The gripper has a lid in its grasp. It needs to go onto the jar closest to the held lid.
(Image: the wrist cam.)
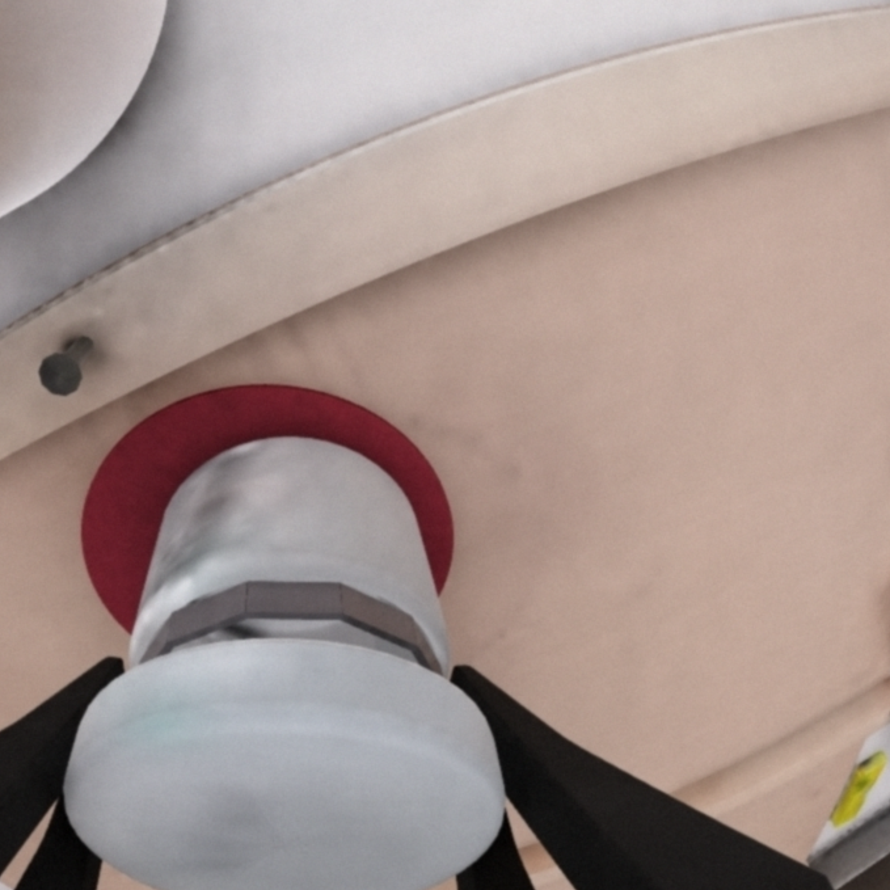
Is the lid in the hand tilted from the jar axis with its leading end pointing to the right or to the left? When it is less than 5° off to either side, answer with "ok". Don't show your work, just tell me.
ok
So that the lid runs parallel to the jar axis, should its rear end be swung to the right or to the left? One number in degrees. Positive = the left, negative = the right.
-1
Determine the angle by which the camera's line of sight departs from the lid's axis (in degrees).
58°
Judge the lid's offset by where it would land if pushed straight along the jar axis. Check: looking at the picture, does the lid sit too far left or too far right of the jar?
Too far left
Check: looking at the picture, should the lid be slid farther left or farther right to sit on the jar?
Farther right
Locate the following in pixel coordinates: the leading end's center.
(284, 781)
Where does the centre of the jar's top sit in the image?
(290, 722)
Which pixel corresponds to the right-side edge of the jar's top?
(445, 717)
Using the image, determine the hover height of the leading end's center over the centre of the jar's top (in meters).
0.0172 m
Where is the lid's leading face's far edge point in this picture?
(285, 865)
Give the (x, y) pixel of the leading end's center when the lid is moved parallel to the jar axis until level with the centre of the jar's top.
(285, 692)
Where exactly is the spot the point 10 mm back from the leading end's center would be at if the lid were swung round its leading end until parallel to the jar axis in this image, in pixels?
(284, 840)
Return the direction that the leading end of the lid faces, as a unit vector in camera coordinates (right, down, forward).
[0.01, -0.52, 0.85]
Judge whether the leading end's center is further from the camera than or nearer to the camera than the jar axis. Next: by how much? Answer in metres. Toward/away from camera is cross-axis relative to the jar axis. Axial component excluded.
Nearer, 0.0082 m
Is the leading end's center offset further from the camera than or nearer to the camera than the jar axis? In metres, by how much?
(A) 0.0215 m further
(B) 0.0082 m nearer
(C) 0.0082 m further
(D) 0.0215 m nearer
B
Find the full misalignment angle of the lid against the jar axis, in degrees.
1°
